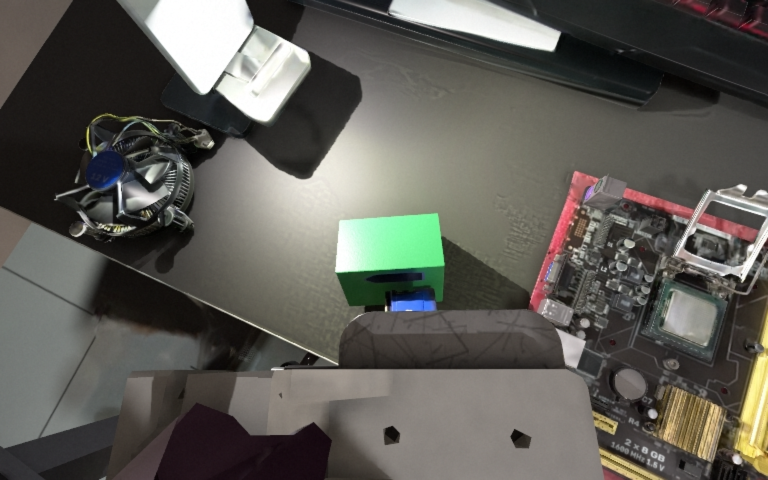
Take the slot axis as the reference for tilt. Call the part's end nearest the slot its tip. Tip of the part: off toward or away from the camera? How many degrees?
Away, 14°
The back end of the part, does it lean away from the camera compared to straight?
No
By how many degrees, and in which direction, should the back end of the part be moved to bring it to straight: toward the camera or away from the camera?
14°, away from the camera
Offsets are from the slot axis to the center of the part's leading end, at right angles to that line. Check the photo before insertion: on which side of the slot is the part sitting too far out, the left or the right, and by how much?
The right, 9.9 mm
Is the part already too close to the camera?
No
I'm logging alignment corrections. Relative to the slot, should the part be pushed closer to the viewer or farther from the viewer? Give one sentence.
It should be pushed closer to the viewer.
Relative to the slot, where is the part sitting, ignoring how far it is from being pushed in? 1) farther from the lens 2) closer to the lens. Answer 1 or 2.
1
